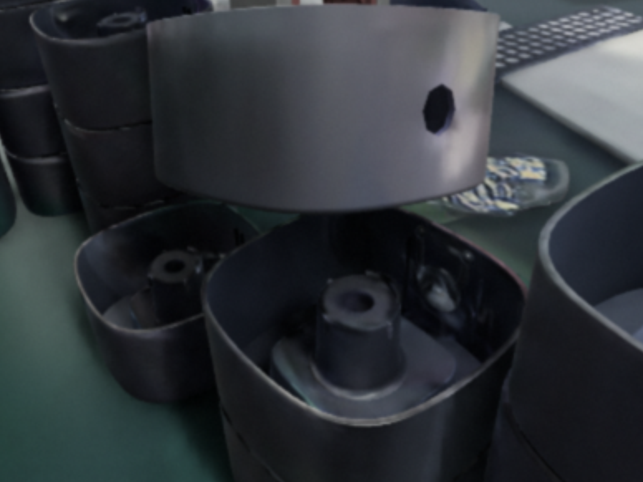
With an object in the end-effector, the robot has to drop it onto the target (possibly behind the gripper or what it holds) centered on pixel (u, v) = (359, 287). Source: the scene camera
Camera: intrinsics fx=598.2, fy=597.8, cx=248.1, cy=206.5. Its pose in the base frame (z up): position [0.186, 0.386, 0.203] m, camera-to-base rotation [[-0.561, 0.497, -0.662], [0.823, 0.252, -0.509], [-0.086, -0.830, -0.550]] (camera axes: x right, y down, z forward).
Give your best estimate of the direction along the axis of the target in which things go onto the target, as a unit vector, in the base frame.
[0.00, 0.00, -1.00]
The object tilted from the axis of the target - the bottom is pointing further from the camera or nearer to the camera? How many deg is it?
21° nearer
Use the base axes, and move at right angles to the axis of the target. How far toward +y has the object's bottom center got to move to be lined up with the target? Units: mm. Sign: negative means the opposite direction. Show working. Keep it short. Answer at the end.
Move to the right ≈ 12.6 mm, along [-0.46, 0.89, 0.00]
Move further from the camera ≈ -14.5 mm, along [-0.89, -0.46, 0.00]
y: 12.6 × 0.89 + -14.5 × -0.46 = 17.9 mm
Answer: +17.9
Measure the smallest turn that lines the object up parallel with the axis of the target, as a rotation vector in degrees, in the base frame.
[-8, 19, 0]
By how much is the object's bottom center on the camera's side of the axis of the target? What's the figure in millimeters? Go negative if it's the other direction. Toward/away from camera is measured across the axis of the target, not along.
-14.5
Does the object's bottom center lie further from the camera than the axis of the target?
Yes
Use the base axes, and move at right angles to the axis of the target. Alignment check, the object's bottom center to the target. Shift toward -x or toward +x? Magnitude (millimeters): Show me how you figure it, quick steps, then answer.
Move to the right ≈ 12.6 mm, along [-0.46, 0.89, 0.00]
Move further from the camera ≈ -14.5 mm, along [-0.89, -0.46, 0.00]
x: 12.6 × -0.46 + -14.5 × -0.89 = 7.1 mm
Answer: 7.1 mm +x
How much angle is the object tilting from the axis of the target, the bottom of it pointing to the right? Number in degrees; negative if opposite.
-2
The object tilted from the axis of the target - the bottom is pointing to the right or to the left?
Left
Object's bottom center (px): (313, 178)
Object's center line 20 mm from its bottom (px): (314, 107)
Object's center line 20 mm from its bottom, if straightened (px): (311, 113)
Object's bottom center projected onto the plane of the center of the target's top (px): (316, 256)
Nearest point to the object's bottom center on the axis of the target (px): (360, 206)
